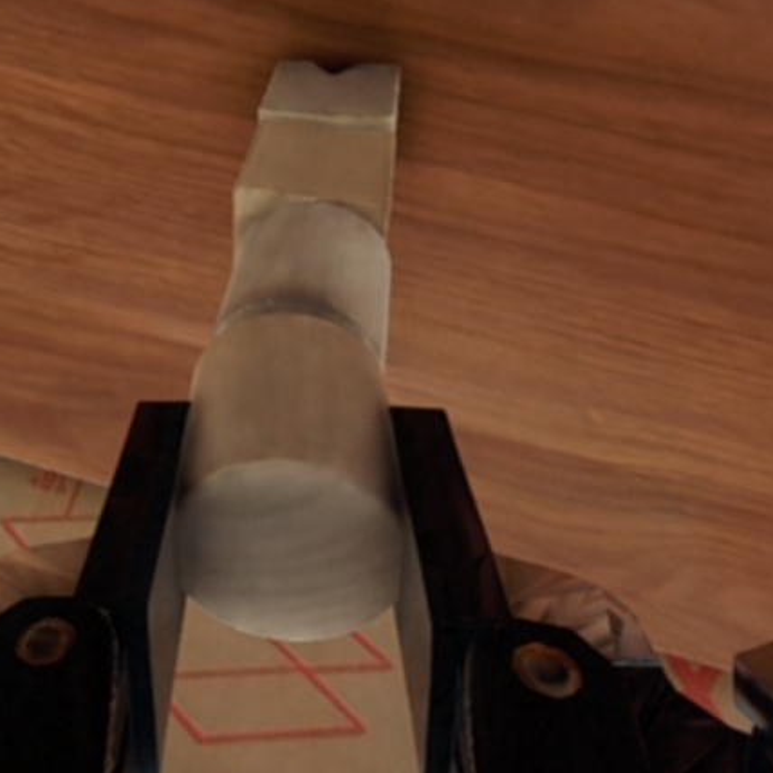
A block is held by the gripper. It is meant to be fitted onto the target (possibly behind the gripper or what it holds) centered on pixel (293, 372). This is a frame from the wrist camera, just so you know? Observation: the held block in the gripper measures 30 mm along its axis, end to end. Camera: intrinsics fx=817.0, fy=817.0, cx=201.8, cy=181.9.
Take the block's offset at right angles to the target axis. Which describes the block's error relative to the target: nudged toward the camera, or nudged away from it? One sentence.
It's nudged toward the camera.
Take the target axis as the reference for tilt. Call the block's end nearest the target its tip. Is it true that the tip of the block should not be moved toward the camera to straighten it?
No
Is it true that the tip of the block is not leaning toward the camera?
Yes
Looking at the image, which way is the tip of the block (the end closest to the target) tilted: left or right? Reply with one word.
left
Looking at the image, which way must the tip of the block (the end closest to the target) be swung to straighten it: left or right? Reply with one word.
right
